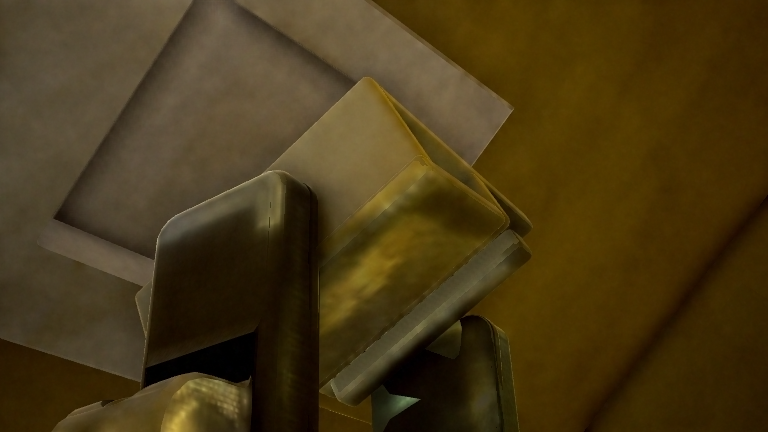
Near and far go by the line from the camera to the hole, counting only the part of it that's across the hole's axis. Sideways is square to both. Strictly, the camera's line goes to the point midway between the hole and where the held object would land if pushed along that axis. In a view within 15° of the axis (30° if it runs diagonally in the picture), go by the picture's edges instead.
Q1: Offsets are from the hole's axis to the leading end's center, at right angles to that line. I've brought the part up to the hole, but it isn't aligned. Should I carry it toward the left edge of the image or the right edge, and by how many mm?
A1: The left edge, 5.8 mm

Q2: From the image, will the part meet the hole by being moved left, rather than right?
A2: Yes

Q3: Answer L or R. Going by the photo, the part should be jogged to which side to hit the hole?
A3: L

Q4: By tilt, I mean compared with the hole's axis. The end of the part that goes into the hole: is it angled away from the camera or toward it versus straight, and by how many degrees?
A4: Toward the camera, 9°

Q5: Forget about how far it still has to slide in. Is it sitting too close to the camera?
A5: No

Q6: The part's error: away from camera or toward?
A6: Away from the camera.

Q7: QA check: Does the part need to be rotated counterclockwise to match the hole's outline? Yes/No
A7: Yes

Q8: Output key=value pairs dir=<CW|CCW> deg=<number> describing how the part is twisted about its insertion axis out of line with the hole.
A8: dir=CW deg=7

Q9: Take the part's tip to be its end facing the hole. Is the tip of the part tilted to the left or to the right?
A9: The tip is tilted to the right.

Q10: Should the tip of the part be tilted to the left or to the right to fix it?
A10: The tip should be tilted to the left.
